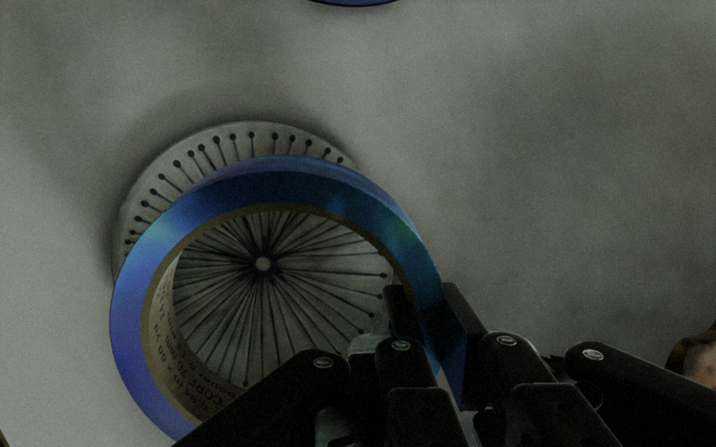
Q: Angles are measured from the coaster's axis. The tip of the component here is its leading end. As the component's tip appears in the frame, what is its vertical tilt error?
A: Tip tilted up
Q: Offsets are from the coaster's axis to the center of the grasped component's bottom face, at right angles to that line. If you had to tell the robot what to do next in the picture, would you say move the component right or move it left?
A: I'd say move it left.
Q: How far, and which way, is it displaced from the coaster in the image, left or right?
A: 11.6 mm right
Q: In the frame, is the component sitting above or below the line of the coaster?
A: Below
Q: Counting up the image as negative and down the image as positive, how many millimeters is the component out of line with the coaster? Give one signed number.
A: +7.8 mm
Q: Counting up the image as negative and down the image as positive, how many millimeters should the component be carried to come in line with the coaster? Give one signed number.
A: -7.8 mm
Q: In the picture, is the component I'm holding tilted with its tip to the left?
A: No
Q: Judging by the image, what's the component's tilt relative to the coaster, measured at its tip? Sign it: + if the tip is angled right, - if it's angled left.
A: 2°
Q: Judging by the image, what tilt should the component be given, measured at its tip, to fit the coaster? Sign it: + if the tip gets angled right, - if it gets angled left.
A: -2°
